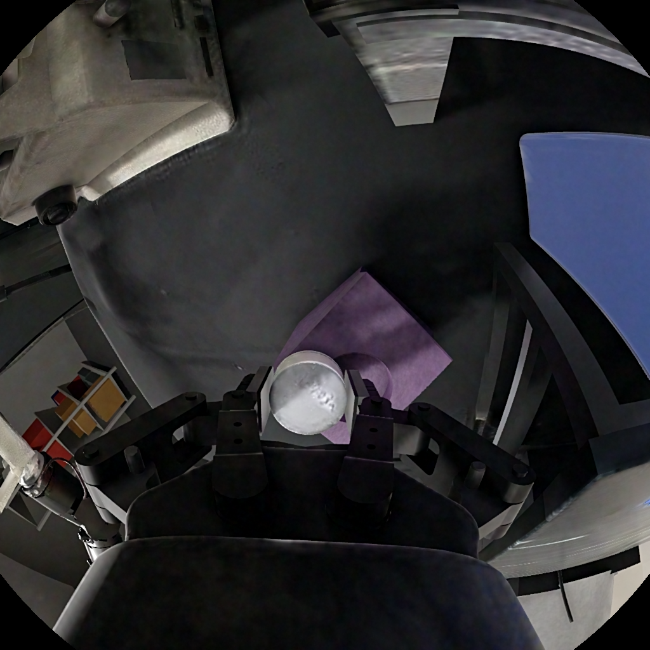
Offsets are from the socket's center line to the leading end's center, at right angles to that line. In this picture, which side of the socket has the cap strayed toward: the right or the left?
It has strayed toward the left.
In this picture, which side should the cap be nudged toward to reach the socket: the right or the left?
It should be nudged toward the right.
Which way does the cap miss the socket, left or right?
left
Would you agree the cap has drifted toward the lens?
Yes
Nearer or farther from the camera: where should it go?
farther
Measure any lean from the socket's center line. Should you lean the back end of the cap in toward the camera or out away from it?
away
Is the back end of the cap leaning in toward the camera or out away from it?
toward
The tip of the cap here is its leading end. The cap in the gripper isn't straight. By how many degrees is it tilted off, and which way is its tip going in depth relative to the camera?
3.5°, tip away from the camera
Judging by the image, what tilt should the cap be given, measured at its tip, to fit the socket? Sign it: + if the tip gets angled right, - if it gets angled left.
3.8°
